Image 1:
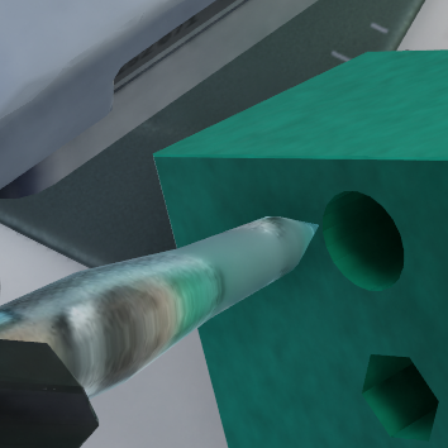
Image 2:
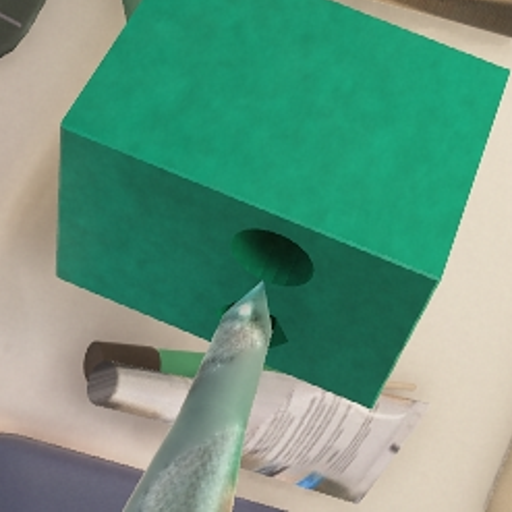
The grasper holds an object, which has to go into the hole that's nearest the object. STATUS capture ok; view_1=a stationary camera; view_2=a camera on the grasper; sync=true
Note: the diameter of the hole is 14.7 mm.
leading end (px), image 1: (319, 225)
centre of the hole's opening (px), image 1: (362, 241)
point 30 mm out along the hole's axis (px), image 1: (214, 322)
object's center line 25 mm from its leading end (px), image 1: (199, 281)
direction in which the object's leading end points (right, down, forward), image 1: [0.63, -0.30, 0.71]
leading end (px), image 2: (263, 280)
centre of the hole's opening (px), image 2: (271, 258)
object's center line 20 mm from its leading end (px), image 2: (225, 385)
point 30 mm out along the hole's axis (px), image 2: (202, 411)
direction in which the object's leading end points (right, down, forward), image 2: [0.26, -0.69, 0.68]
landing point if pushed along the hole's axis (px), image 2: (280, 242)
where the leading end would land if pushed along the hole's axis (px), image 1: (357, 204)
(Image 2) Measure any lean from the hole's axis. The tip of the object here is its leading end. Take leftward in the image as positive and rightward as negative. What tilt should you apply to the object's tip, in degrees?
-4°
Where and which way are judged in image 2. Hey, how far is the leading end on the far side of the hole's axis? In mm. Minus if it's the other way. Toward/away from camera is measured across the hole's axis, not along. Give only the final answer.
-5.4
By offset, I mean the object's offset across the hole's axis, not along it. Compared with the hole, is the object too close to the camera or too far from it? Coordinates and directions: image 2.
Too close
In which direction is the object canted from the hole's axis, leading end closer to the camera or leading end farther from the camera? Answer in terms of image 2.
farther
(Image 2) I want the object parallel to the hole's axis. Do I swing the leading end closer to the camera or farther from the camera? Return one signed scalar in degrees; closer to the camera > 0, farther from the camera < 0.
4
